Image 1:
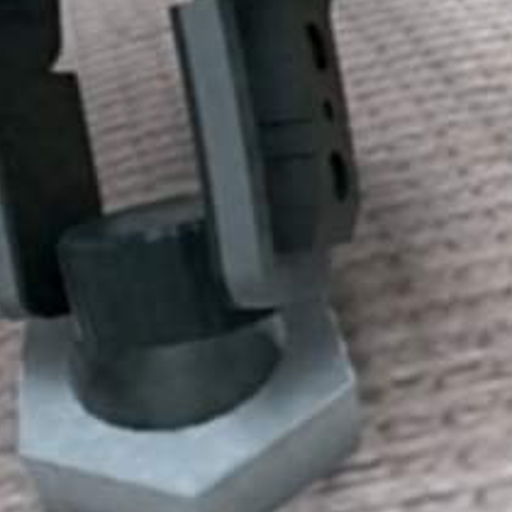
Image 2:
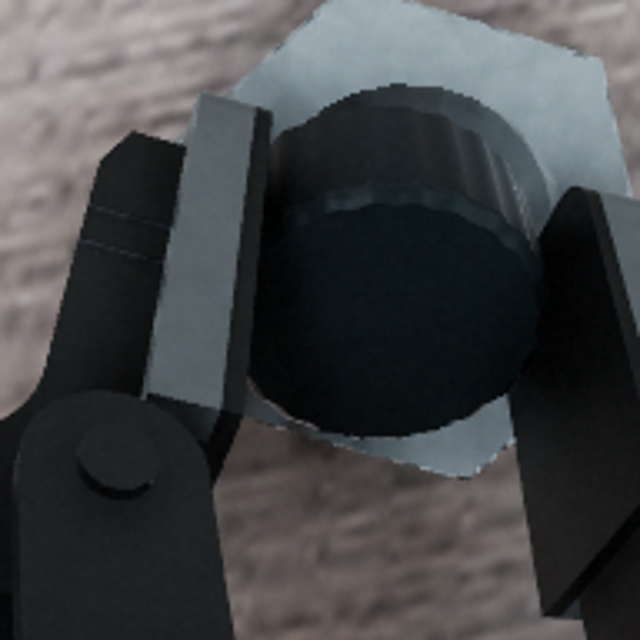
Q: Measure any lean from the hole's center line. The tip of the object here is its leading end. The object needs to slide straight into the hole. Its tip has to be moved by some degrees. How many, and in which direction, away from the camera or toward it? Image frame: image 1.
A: 24.9 degrees, away from the camera.

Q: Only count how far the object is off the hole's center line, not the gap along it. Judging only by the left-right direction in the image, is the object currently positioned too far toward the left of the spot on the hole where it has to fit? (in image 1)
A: No

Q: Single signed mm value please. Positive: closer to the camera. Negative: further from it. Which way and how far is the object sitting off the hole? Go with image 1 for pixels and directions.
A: 3
